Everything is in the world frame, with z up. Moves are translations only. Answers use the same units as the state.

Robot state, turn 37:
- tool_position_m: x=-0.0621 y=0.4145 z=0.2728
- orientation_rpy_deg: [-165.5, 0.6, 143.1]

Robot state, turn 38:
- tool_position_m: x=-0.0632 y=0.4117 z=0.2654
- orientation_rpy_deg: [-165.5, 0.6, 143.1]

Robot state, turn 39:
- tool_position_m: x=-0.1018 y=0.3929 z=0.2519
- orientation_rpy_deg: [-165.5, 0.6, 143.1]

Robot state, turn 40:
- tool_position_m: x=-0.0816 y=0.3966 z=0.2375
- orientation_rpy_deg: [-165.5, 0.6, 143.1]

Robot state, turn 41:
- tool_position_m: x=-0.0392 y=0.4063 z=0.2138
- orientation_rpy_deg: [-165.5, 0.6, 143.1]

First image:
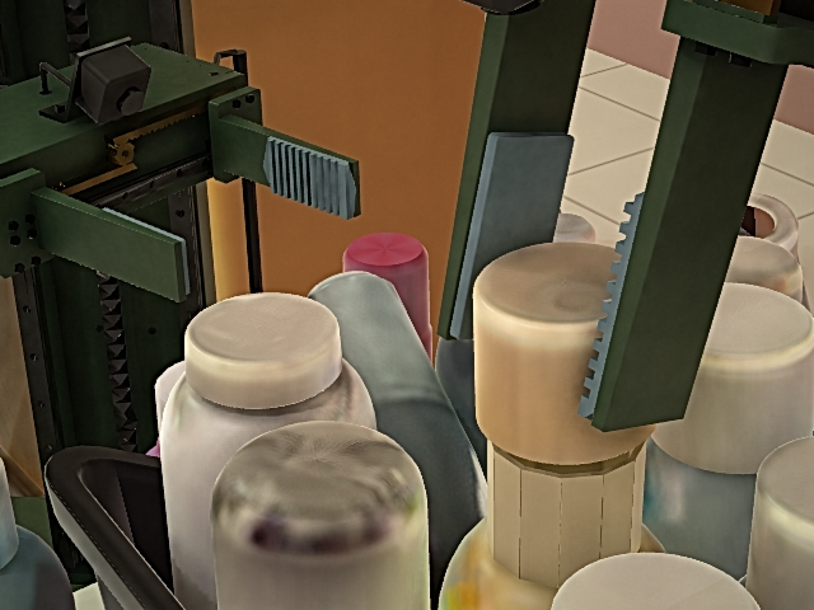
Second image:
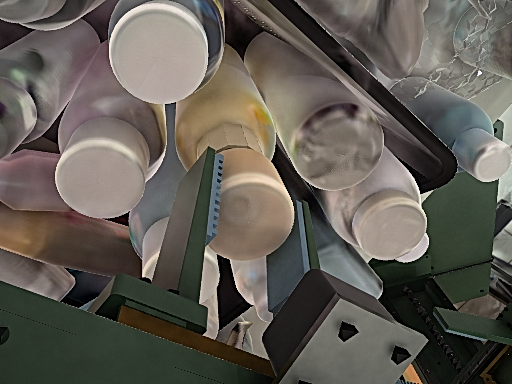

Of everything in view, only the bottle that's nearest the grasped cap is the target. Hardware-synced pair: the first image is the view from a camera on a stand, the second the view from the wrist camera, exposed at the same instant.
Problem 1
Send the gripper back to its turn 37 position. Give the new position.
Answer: x=-0.0621 y=0.4145 z=0.2728
